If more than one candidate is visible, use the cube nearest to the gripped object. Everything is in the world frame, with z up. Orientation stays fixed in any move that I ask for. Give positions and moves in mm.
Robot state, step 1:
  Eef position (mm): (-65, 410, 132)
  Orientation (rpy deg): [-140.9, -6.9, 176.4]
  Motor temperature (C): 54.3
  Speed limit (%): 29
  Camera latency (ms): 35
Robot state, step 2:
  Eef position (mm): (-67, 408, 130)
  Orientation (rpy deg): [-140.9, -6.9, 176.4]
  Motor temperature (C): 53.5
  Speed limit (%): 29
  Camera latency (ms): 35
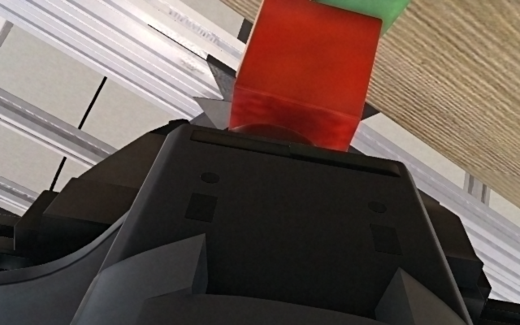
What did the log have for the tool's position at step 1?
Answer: (-65, 410, 132)
